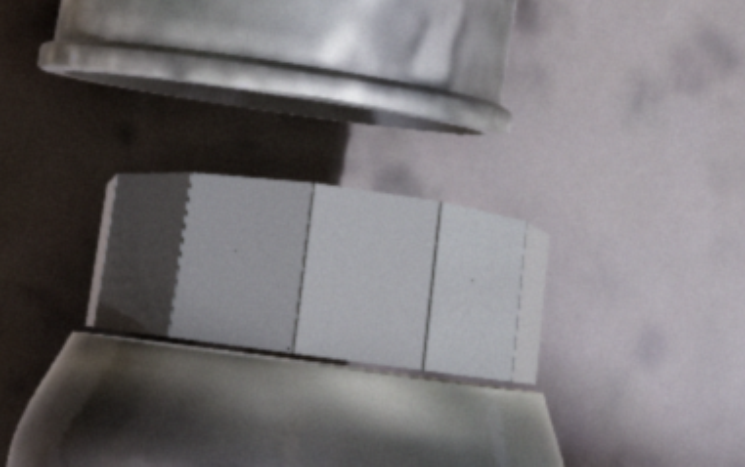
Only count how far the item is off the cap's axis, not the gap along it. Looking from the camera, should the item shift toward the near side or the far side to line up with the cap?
Far side
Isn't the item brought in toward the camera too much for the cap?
Yes
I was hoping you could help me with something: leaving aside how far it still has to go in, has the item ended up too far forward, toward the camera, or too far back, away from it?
forward
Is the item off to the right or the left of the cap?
It's off to the right.
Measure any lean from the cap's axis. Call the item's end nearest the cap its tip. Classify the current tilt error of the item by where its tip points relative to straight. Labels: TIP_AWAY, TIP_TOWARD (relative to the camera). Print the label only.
TIP_AWAY
